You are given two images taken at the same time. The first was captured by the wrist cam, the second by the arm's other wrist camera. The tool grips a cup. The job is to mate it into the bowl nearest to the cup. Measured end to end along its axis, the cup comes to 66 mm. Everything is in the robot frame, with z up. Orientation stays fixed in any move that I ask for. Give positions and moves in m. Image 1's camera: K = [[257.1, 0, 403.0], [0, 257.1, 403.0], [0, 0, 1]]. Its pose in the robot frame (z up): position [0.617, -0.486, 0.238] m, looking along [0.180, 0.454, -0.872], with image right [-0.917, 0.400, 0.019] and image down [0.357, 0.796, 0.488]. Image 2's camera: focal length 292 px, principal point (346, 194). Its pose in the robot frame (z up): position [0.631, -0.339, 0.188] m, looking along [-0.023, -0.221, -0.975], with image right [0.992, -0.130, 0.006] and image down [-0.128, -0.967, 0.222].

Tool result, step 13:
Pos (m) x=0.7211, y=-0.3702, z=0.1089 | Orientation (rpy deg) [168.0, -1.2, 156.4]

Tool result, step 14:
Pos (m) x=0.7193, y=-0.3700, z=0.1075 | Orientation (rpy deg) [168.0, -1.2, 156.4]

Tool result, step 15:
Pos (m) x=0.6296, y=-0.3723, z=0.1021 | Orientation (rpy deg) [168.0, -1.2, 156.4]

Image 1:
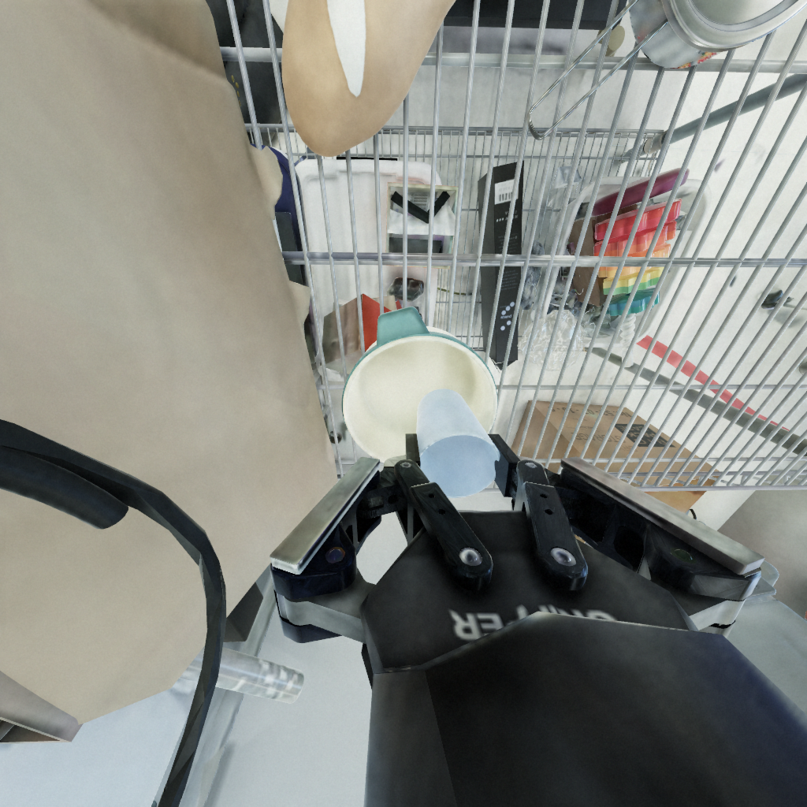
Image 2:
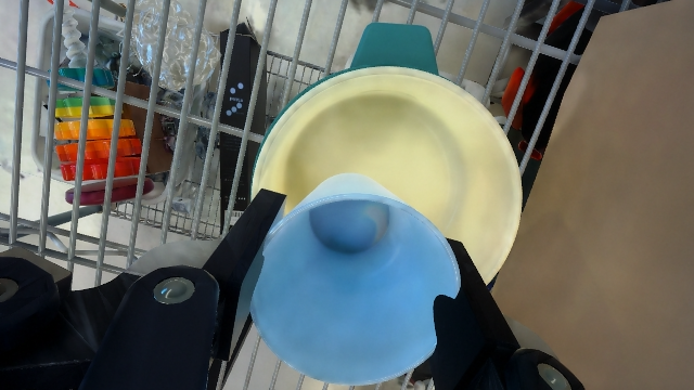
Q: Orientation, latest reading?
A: [168.0, -1.2, 156.4]

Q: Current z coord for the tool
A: 0.1021

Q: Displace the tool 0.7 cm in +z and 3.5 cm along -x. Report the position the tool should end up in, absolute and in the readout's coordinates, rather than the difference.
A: x=0.5946, y=-0.3723, z=0.1091

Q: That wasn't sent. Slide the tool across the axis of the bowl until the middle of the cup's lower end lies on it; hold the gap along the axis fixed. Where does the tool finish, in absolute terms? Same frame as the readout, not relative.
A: x=0.6467, y=-0.3740, z=0.1021
